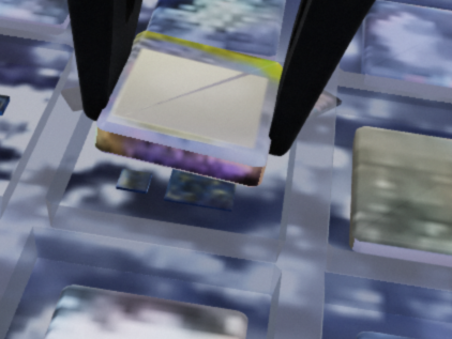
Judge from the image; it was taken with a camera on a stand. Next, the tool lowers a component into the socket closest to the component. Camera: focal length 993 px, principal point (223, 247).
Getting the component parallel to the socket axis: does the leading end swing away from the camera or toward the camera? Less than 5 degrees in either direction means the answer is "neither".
neither

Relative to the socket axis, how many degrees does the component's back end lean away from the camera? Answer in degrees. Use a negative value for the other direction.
1

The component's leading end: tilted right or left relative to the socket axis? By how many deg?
left, 5 degrees

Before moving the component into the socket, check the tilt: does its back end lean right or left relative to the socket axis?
right

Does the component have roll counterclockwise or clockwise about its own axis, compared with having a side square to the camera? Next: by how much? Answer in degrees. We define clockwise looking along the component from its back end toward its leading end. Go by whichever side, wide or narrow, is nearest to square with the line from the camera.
clockwise, 3 degrees

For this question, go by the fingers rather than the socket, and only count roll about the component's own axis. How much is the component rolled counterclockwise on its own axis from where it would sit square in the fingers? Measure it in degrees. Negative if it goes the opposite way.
0

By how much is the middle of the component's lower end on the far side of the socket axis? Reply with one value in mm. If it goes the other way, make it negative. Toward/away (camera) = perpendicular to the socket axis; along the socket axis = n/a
0.6

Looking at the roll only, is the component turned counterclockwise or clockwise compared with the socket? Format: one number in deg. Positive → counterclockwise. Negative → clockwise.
-1

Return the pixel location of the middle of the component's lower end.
(192, 117)

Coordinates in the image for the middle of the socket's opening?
(187, 135)

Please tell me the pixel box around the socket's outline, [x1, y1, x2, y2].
[42, 50, 304, 241]

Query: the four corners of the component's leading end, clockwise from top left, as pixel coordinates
(135, 53), (279, 87), (259, 192), (90, 152)

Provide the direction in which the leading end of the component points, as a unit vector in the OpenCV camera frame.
[-0.19, 0.75, 0.63]

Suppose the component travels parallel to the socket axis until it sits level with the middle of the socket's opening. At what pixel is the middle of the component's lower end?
(190, 133)
